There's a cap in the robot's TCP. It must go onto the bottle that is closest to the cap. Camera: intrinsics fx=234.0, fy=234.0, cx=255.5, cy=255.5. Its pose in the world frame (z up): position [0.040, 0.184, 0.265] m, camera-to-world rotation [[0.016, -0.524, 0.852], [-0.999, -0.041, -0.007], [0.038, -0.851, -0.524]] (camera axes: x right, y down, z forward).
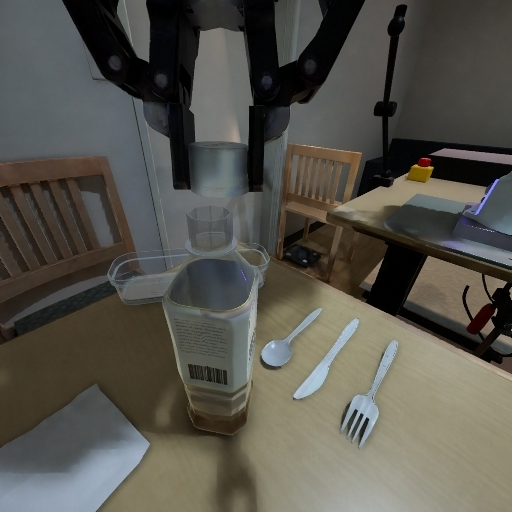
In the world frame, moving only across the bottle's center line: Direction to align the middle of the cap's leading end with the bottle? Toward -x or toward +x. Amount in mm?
+x, 2.3 mm

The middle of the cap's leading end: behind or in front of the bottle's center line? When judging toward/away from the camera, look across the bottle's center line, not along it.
In front

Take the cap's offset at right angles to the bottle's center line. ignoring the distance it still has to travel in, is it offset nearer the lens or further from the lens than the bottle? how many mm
nearer the lens, 3.6 mm

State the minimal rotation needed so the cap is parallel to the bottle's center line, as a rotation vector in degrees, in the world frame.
[0, 1, 0]

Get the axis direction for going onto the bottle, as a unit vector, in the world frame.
[0.00, 0.00, -1.00]

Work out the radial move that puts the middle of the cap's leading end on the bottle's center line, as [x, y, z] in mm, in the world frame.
[2.3, 7.6, 0.0]

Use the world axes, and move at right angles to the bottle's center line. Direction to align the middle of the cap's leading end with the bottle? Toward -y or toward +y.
+y

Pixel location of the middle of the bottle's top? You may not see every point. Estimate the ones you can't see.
[209, 212]

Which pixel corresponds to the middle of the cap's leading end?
[221, 188]

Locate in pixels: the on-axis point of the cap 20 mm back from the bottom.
[219, 148]

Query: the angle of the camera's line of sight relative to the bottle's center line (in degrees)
69°

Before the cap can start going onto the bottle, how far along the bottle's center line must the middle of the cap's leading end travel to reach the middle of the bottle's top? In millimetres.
15.0 mm

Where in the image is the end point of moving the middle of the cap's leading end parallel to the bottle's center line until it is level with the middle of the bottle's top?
[222, 214]
